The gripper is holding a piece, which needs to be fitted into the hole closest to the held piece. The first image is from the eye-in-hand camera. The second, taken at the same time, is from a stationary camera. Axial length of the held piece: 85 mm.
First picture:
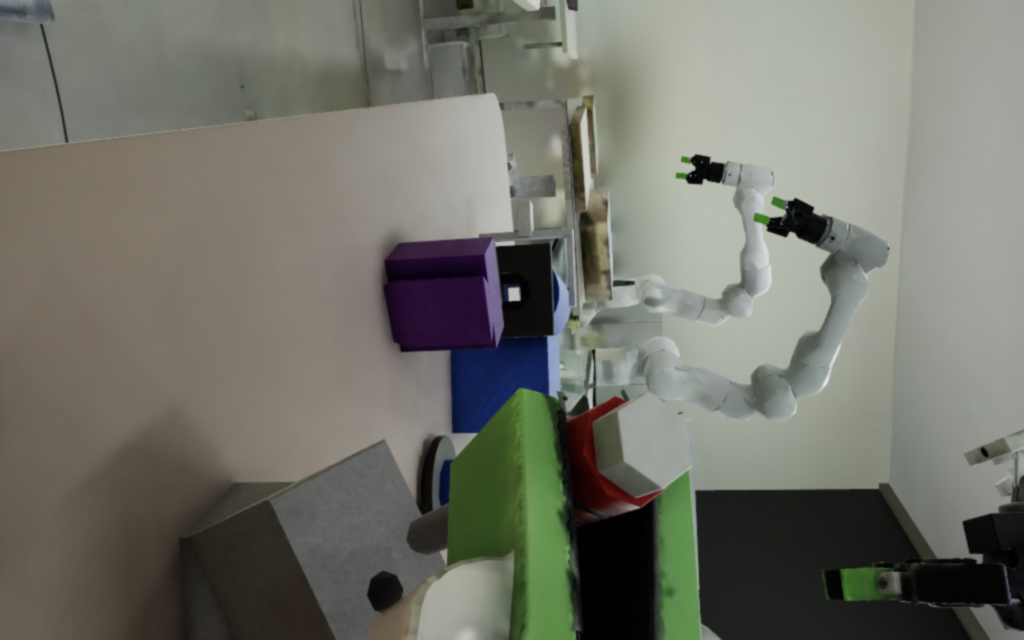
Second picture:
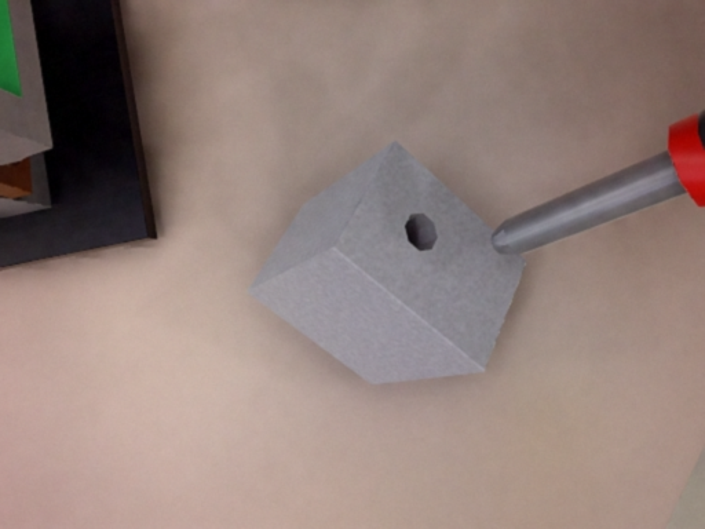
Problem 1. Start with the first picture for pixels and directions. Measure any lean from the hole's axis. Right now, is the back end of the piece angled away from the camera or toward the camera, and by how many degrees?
Toward the camera, 11 degrees

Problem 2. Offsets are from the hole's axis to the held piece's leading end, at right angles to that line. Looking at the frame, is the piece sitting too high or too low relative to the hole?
Too high

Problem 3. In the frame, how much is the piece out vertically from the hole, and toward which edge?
9.7 mm, toward the top edge

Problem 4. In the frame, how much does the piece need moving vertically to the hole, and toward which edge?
9.7 mm, toward the bottom edge

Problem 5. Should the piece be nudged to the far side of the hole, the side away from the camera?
Yes

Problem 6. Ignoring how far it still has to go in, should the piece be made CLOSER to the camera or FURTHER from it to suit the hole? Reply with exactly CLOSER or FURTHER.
FURTHER
